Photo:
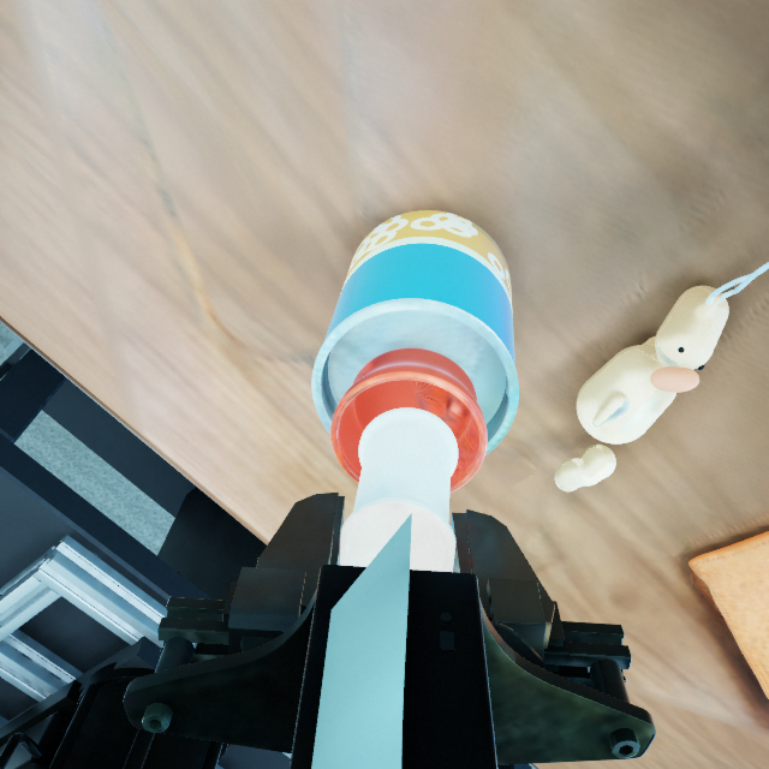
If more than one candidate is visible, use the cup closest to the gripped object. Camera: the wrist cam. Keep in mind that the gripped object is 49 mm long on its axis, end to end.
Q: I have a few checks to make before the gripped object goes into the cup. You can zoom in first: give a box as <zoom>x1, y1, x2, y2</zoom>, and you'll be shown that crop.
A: <zoom>280, 330, 530, 580</zoom>
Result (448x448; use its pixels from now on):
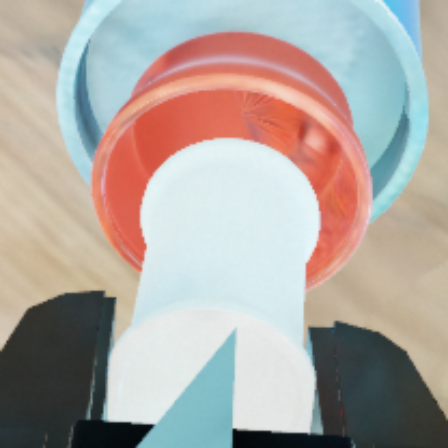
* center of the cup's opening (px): (229, 199)
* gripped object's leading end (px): (230, 215)
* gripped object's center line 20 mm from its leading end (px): (222, 282)
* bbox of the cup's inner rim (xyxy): [103, 90, 359, 298]
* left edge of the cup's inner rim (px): (102, 181)
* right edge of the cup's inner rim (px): (357, 217)
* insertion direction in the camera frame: [0.11, -0.53, 0.84]
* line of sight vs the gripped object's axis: 30 degrees
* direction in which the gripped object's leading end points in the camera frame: [0.08, -0.43, 0.90]
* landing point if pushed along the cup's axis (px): (232, 198)
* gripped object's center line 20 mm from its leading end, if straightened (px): (219, 294)

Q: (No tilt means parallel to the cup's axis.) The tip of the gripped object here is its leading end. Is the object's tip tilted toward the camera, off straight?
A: No.

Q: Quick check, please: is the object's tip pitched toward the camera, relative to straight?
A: No
